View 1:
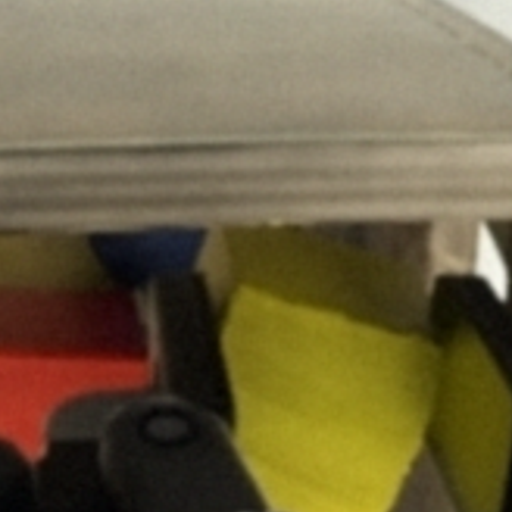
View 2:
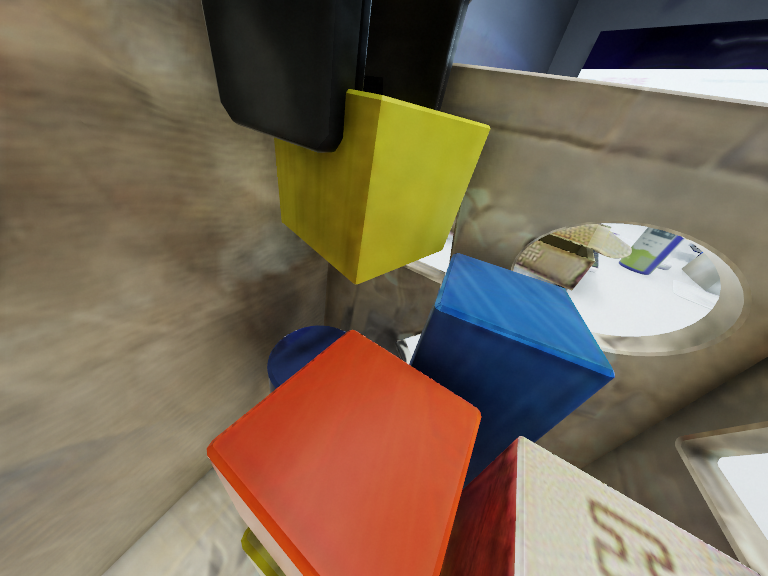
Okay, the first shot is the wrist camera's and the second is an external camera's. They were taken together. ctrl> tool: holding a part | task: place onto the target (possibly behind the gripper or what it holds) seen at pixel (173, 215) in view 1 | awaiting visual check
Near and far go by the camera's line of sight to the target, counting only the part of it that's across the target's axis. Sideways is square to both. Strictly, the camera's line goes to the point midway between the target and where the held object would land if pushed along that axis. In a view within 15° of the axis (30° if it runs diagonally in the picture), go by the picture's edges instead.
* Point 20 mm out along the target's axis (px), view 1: [190, 258]
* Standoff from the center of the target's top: 38.2 mm
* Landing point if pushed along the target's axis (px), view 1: [234, 235]
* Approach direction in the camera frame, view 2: [-0.19, 0.82, 0.54]
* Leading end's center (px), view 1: [281, 328]
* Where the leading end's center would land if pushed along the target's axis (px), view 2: [348, 342]
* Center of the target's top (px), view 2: [318, 355]
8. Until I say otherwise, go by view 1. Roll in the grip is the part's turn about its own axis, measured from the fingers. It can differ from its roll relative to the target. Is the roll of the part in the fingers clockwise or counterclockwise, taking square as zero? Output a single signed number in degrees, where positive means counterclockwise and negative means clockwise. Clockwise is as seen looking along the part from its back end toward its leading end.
-17
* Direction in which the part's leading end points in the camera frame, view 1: [-0.04, -0.42, 0.91]
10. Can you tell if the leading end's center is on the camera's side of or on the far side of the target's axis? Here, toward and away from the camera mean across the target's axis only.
Far side
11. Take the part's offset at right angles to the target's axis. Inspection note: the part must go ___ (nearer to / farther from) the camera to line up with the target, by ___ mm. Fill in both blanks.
Nearer to, 7.8 mm
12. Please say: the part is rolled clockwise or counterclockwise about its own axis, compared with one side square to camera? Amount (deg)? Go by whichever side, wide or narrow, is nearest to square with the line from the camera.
Clockwise, 36°
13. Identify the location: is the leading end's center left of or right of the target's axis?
Right
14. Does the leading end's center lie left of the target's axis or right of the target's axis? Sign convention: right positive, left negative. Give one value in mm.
7.7
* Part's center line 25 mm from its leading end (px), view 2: [382, 116]
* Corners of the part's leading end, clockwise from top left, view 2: [280, 222], [370, 209], [443, 251], [355, 287]
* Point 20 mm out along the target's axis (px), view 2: [321, 306]
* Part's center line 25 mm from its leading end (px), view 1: [308, 413]
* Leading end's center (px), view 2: [364, 237]
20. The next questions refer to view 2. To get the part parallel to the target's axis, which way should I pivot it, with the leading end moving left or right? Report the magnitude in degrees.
Left, 1°
